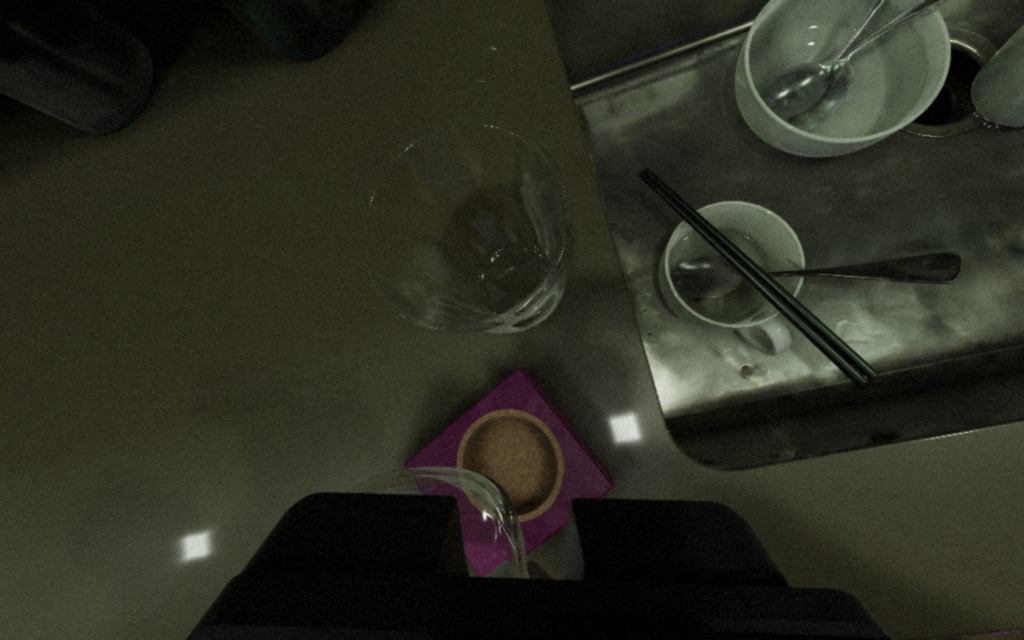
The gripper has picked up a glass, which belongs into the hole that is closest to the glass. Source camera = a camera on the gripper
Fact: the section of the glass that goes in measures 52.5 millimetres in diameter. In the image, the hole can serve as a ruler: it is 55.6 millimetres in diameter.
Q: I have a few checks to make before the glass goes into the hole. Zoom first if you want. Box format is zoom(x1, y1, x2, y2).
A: zoom(330, 310, 660, 640)
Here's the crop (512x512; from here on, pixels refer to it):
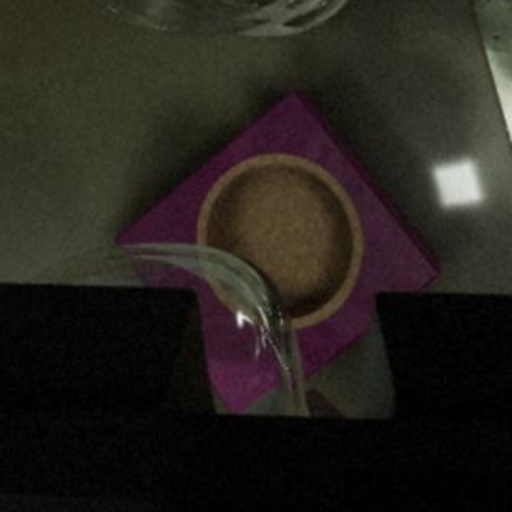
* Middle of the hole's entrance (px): [277, 240]
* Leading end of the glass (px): [217, 325]
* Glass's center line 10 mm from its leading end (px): [209, 335]
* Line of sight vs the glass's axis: 22°
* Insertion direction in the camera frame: [0.22, 0.12, 0.97]
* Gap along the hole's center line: 33 mm
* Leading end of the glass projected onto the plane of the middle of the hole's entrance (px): [245, 293]

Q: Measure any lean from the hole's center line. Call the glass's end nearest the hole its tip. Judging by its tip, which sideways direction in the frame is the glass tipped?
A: Left

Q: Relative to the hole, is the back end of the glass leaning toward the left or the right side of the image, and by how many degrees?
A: Toward the right side, 3 degrees

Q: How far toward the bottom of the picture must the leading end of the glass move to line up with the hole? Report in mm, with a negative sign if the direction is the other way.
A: -20

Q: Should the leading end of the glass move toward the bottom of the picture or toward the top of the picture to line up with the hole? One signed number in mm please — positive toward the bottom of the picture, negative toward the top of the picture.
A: -20

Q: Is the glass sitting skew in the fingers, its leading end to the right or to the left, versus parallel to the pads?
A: Right
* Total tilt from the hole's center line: 4°
